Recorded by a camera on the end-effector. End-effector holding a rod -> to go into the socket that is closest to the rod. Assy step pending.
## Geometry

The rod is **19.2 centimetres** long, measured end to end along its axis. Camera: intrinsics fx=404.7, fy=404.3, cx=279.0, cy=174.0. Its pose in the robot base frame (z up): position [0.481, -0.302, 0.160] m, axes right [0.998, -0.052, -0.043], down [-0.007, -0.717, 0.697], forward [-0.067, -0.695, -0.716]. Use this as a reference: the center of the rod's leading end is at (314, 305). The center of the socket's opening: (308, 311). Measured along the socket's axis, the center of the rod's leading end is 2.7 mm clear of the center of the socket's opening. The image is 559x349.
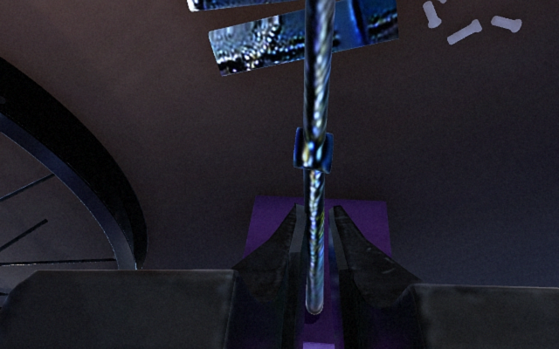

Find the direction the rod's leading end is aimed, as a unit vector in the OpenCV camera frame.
[0.04, 0.71, 0.70]

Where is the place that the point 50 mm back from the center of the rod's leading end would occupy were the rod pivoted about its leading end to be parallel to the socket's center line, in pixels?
(315, 237)

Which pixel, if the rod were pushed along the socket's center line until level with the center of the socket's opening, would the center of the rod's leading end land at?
(314, 308)

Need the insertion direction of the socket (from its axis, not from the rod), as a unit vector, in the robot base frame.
[0.00, -1.00, 0.00]

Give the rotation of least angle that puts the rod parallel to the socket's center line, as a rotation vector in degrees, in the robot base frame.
[0, 0, 1]

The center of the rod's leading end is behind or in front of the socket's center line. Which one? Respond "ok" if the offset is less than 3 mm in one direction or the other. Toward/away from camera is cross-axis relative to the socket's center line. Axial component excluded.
ok

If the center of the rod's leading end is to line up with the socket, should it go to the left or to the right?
left

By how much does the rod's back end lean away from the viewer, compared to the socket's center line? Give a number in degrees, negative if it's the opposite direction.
-0.4

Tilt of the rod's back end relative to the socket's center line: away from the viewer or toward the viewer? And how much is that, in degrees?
toward, 0.4°

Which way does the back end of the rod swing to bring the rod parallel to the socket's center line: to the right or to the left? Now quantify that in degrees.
left, 0.8°

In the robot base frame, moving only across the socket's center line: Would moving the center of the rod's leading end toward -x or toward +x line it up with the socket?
-x
